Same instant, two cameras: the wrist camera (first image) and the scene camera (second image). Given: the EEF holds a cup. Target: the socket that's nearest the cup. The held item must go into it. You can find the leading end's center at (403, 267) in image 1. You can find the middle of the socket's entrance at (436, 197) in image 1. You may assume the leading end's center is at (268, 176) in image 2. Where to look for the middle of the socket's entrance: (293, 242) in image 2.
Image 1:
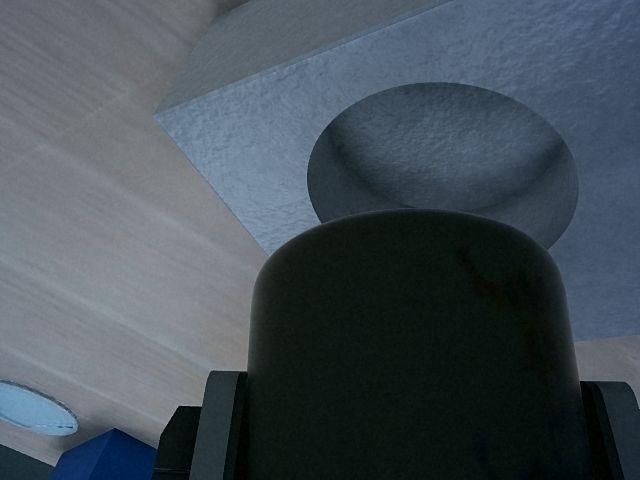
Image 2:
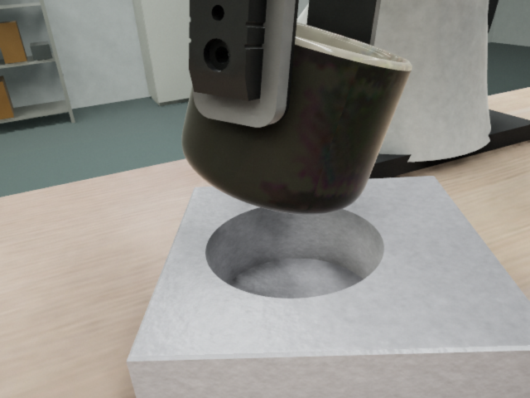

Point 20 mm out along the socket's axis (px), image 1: (429, 264)
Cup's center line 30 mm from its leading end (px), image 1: (411, 427)
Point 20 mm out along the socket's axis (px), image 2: (291, 189)
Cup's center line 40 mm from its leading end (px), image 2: (306, 48)
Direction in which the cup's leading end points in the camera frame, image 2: [-0.26, 0.87, 0.42]
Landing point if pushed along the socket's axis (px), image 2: (273, 246)
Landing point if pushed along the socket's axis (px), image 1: (415, 178)
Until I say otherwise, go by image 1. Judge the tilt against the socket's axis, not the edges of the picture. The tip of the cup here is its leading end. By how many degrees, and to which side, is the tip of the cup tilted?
9° to the left
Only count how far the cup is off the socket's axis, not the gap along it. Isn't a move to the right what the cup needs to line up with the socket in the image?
Yes
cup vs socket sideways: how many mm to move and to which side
5.1 mm, right
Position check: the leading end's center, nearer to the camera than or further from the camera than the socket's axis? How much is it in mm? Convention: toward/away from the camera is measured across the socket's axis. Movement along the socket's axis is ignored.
Nearer, 5.2 mm
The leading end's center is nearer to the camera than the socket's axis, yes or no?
Yes
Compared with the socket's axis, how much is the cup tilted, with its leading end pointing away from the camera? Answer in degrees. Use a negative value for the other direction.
-16
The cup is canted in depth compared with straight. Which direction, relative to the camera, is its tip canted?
Toward the camera
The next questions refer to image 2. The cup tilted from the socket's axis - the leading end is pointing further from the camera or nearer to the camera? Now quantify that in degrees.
Nearer, 1 deg
